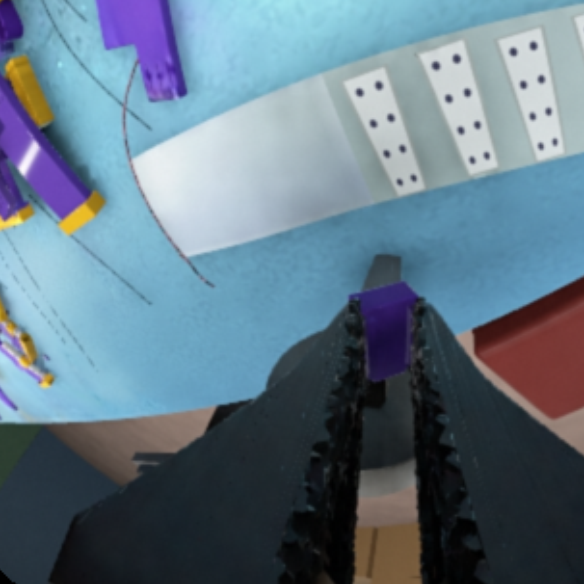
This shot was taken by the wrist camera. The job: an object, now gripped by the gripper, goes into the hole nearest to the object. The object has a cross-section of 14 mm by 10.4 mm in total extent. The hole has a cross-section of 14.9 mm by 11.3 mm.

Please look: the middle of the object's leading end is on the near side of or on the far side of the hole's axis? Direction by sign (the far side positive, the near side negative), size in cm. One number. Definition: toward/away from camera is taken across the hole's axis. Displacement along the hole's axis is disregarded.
-0.29

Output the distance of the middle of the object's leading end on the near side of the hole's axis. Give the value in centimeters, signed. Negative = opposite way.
+0.29

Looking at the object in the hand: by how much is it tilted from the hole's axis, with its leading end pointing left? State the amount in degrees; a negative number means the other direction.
+1

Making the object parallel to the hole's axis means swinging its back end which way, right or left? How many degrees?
1° left

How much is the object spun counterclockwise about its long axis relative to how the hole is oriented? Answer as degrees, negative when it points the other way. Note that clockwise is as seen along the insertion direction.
+33

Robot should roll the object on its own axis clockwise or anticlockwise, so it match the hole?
clockwise

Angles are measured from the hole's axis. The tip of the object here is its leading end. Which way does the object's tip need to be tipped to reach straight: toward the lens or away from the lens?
Away from the lens, by 5°.

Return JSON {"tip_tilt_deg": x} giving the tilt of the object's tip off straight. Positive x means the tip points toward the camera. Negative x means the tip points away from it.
{"tip_tilt_deg": 5}

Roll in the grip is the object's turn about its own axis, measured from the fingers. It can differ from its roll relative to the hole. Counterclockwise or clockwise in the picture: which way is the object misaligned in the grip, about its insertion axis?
counterclockwise

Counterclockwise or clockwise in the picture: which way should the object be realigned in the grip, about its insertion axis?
clockwise

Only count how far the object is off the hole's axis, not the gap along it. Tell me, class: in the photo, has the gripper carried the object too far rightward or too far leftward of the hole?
It has carried it too far rightward.

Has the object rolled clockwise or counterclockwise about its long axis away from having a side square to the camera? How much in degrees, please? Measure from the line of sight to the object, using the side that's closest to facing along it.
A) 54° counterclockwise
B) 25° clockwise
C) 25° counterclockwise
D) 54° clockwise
C

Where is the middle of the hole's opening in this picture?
(359, 389)

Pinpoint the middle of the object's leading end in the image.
(383, 369)

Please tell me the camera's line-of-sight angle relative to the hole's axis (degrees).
35

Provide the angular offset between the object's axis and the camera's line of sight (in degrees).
42

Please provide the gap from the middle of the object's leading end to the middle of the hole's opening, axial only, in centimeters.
1.27

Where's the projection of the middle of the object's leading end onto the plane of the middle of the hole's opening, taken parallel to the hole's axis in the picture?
(384, 396)

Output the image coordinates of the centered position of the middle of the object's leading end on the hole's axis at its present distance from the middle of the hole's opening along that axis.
(356, 361)
